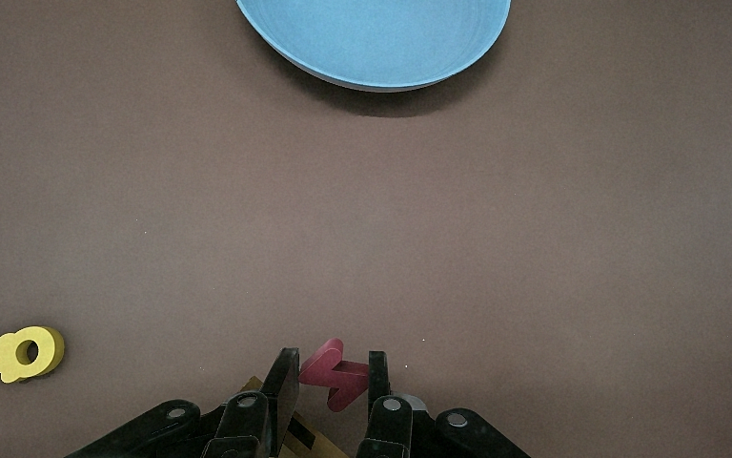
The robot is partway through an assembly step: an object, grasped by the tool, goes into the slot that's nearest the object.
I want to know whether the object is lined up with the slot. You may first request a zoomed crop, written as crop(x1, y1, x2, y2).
crop(230, 278, 410, 458)
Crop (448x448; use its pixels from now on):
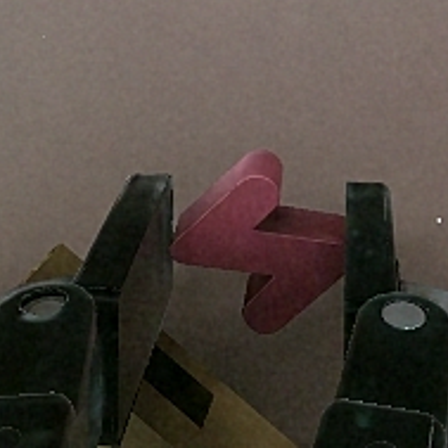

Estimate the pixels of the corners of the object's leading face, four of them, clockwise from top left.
(172, 225), (267, 306), (263, 340), (163, 256)

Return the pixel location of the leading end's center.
(217, 282)

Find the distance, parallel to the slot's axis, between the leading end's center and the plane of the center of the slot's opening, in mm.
14 mm

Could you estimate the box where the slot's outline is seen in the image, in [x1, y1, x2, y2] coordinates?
[81, 297, 214, 429]

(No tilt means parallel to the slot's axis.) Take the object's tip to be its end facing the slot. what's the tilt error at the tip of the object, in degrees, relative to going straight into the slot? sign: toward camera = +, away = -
-5°

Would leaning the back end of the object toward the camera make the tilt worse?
Yes

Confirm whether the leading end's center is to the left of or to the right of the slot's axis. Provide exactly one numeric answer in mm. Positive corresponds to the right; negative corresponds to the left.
0

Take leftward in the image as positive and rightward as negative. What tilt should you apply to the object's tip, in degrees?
-7°

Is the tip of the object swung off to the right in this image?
No.

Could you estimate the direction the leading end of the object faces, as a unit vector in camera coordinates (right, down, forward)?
[-0.70, 0.69, 0.18]

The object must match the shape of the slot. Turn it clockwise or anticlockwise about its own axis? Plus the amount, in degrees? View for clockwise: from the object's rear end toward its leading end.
Clockwise, 12°

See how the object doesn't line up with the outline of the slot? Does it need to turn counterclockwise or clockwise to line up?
clockwise

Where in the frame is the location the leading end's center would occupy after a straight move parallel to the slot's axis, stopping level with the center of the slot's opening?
(167, 342)

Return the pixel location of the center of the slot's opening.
(149, 361)

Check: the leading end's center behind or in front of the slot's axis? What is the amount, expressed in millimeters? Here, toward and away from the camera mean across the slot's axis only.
Behind, 8 mm

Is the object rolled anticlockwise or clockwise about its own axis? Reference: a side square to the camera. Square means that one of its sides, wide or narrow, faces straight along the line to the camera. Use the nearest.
Anticlockwise

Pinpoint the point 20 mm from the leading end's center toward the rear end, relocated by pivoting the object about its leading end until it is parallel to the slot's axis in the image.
(291, 193)

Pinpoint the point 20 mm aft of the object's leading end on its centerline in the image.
(299, 208)

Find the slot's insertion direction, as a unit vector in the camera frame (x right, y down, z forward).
[-0.63, 0.77, 0.07]

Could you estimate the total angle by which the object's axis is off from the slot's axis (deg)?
9°
